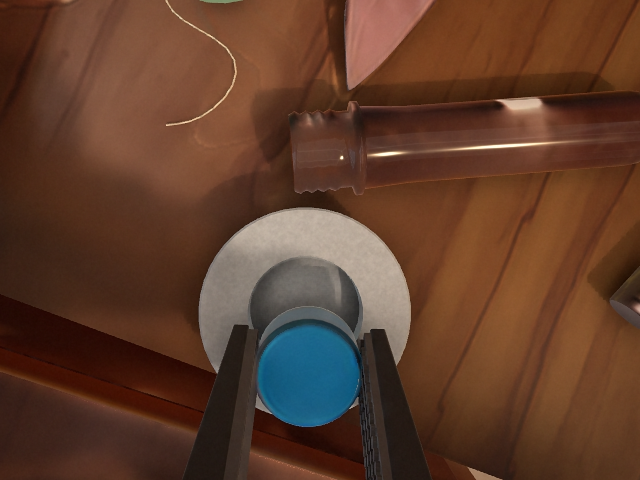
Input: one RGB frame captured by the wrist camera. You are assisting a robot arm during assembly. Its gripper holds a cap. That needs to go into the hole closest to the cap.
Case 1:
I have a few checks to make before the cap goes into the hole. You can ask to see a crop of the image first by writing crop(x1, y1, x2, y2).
crop(80, 110, 450, 480)
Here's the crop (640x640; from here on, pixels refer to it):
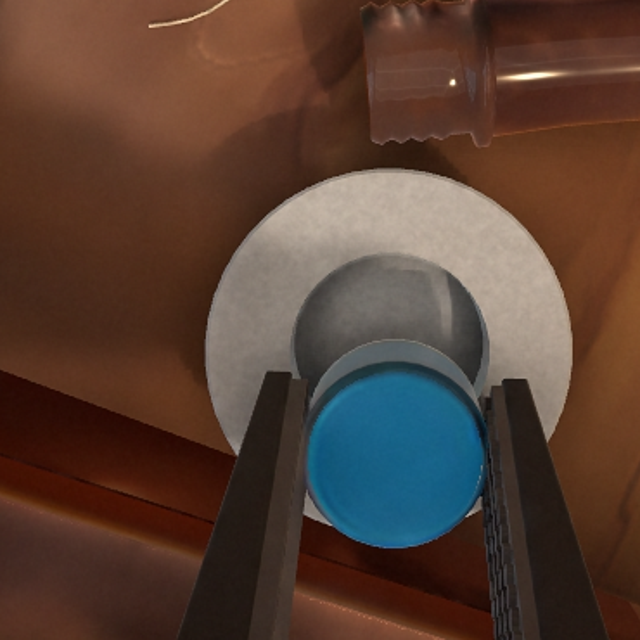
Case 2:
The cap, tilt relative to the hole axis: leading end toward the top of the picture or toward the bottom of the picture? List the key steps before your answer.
Leading end at [394, 423]
20 mm back along its center line: [395, 456]
If it were straight, that would be at [397, 448]
The difference has a component of 8.3 px toward the bottom of the picture
At about 5.92 px/mm, that's 8.3 / 5.92 = 1.4 mm
Its tail end leans asin(1.4 / 20) = 4° that way, so its leading end points toward the top of the picture
=> up
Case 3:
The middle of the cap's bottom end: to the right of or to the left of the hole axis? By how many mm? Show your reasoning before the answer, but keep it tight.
Leading end at [394, 423], hole at [390, 352]
Gap along the axis ≈ 3.2 mm
Pushed straight in, it lands at [394, 420]
Its miss has a component of 3.9 px to the right
Scale that way ≈ 5.29 px/mm
Offset = 3.9 / 5.29 = 0.7 mm
=> 0.7 mm right
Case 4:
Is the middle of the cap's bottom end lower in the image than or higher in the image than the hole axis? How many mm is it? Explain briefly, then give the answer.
Leading end at [394, 423], hole at [390, 352]
Gap along the axis ≈ 3.2 mm
Pushed straight in, it lands at [394, 420]
Its miss has a component of 67.7 px toward the bottom of the picture
Scale that way ≈ 5.27 px/mm
Offset = 67.7 / 5.27 = 12.8 mm
=> 12.8 mm lower
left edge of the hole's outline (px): [289, 353]
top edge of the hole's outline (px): [390, 252]
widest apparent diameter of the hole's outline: 201 px
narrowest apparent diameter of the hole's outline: 197 px
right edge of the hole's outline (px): [489, 352]
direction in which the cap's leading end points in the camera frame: [-0.02, -0.09, 1.00]
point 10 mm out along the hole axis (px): [391, 360]
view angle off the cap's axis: 16 deg
